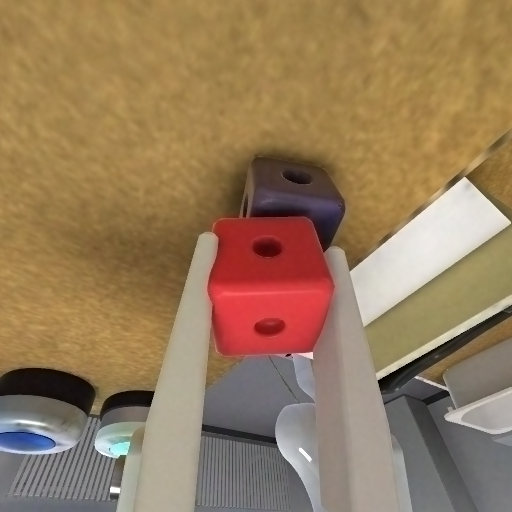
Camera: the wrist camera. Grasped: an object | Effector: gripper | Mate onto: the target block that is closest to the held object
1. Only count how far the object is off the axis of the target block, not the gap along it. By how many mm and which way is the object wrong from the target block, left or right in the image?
12.0 mm left
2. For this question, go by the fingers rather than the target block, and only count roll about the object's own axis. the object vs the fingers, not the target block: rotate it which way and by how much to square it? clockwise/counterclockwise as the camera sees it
clockwise, 9°
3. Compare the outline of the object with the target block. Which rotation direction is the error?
Counterclockwise
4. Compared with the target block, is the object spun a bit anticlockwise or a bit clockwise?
anticlockwise
